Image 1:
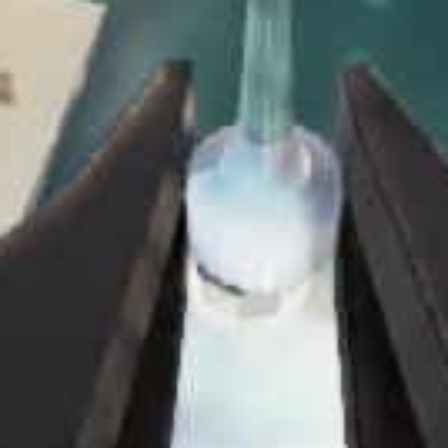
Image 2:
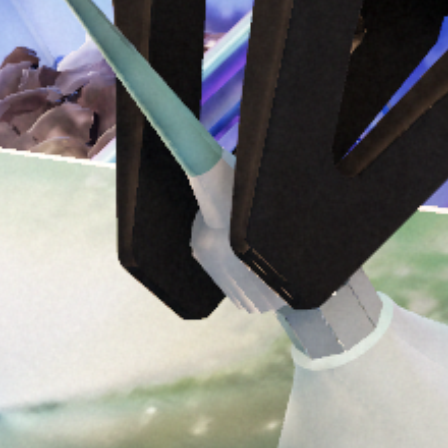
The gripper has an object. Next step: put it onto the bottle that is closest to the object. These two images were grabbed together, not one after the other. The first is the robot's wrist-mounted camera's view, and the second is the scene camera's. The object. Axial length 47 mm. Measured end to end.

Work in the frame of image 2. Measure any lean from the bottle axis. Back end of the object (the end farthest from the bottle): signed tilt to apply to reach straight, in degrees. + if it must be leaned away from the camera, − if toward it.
4°

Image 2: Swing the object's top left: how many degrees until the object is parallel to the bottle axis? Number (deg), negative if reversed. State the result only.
-5

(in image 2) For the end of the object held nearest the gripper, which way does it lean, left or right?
left

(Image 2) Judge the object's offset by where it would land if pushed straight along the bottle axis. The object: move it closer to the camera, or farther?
Closer

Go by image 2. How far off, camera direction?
1.1 mm too far from the camera.
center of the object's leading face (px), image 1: (262,230)
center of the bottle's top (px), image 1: (245,245)
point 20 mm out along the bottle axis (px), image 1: (242,154)
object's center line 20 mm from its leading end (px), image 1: (265,115)
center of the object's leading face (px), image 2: (286,264)
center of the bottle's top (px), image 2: (311,280)
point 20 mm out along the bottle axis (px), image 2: (234,155)
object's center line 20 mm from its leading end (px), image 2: (197,152)
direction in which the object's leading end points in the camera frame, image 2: [0.53, 0.69, 0.49]
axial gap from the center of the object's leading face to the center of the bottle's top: 3.1 mm
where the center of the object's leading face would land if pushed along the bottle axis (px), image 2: (298,283)
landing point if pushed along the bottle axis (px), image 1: (263,242)
